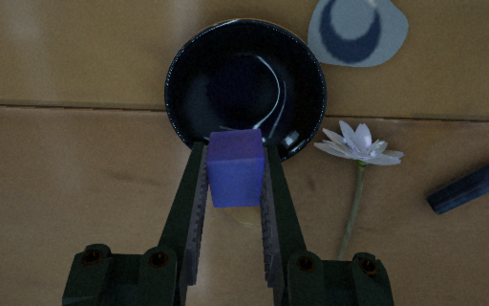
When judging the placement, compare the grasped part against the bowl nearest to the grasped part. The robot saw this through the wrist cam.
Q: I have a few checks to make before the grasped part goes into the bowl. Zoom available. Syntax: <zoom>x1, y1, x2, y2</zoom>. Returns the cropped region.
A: <zoom>130, 0, 420, 290</zoom>
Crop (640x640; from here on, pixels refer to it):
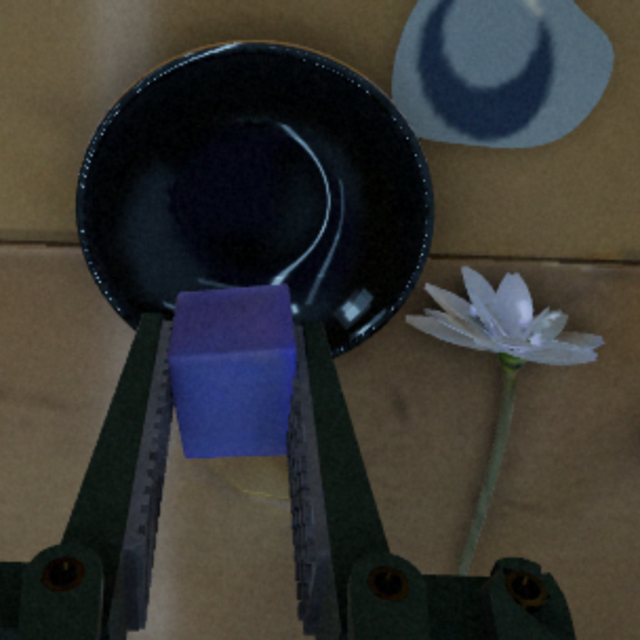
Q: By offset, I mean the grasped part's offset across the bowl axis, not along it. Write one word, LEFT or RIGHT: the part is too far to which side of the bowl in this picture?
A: LEFT
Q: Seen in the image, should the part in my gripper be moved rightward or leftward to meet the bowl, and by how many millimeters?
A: Rightward, 6.6 mm
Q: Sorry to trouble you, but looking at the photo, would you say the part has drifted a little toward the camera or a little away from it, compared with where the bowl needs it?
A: away
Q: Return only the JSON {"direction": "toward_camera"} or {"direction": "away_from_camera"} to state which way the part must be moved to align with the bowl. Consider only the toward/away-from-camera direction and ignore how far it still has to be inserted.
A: {"direction": "toward_camera"}
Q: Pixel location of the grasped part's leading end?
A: (235, 336)
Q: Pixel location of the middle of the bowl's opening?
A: (256, 232)
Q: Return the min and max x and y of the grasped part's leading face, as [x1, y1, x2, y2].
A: [176, 282, 290, 385]
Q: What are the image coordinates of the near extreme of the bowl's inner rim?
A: (251, 53)
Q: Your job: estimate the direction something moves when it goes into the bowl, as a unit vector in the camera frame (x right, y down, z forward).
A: [-0.02, -0.54, 0.84]
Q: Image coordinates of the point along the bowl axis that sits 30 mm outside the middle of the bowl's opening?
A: (260, 283)
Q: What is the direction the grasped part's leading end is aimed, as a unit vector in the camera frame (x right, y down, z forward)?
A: [-0.01, -0.54, 0.84]
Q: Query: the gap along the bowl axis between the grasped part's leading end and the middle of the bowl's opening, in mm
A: 29.4
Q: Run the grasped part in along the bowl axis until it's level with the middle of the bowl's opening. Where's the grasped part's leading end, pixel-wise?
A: (235, 281)
